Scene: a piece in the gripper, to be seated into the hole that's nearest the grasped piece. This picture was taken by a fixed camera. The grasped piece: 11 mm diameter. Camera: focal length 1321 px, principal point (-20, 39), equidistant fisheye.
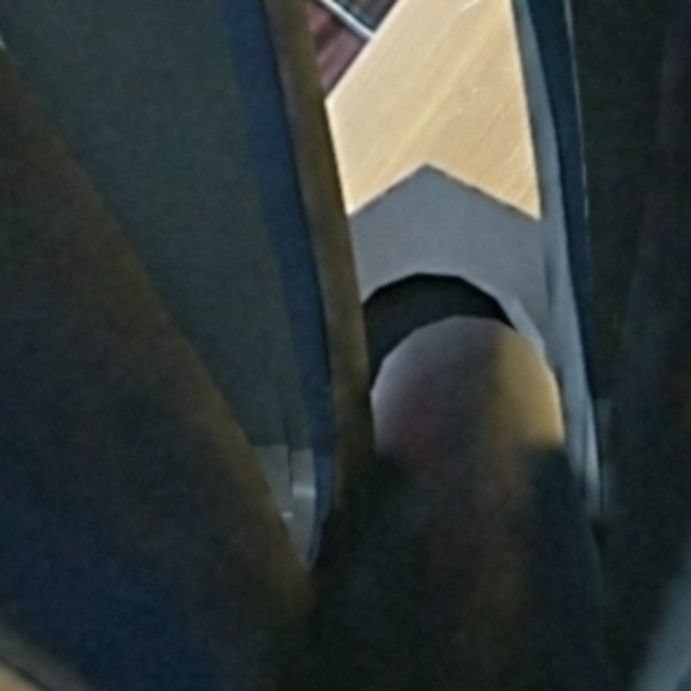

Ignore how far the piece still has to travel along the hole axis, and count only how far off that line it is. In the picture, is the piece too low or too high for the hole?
It's too low in the picture.
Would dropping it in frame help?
No
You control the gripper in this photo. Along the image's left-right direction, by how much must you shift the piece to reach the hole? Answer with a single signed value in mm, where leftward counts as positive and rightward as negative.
+1 mm
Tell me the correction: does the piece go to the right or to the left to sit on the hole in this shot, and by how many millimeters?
To the left, 1 millimeter
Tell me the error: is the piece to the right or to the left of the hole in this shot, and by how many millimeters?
To the right, 1 millimeter
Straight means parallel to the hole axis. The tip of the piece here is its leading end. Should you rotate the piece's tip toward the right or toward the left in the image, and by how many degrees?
Toward the left, 4°
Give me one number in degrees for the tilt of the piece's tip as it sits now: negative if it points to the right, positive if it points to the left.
-4°
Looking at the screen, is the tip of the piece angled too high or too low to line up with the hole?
Too high
